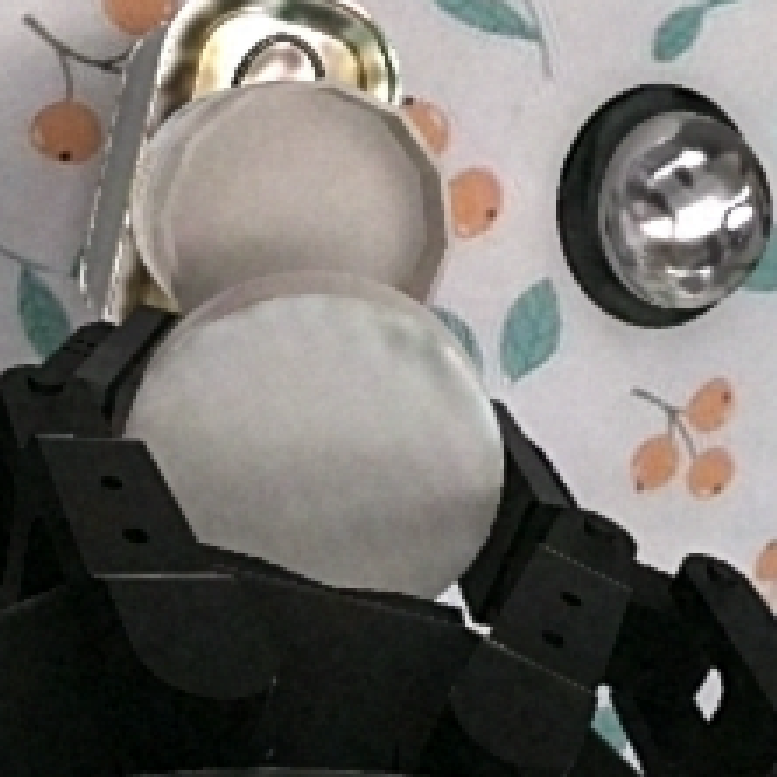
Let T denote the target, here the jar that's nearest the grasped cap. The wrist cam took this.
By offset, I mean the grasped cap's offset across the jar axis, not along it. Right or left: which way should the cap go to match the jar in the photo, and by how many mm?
Right, 4 mm

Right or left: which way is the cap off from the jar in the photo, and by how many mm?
Left, 4 mm

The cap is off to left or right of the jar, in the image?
Left

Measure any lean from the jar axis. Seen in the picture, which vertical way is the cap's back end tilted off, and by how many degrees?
Down, 5.1°

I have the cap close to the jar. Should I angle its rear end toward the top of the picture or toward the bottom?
Top

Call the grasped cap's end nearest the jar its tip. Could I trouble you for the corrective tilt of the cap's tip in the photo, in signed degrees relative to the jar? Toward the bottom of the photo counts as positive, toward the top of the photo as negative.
+5.1°

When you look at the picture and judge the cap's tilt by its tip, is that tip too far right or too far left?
The tip is too far right.

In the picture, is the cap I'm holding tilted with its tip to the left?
No

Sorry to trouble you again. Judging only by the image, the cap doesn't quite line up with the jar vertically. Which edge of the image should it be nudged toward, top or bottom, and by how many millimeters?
Top, 31 mm

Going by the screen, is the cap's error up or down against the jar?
The error is down on the screen.

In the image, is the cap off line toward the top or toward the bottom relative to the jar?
Toward the bottom
